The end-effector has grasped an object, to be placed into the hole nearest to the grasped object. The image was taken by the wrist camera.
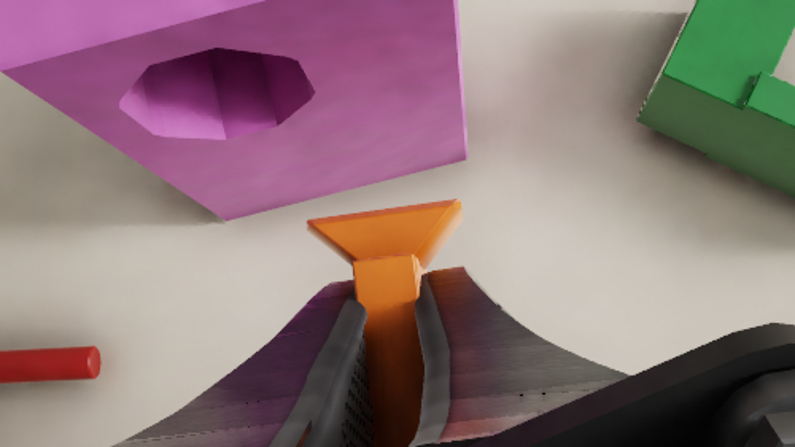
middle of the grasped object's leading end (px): [386, 214]
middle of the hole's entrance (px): [221, 99]
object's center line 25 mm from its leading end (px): [412, 414]
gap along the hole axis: 19.8 mm
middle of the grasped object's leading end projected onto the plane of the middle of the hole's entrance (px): [351, 68]
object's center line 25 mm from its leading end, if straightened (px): [434, 411]
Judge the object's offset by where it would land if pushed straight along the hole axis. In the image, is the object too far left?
No
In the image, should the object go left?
Yes
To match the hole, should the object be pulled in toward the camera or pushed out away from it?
Pushed out
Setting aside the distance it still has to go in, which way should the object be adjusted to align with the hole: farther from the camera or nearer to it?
Farther
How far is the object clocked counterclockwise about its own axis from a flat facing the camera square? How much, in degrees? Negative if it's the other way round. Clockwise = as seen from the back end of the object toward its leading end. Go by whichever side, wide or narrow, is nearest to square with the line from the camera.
4
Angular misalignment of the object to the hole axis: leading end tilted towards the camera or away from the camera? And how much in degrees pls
towards, 5 degrees
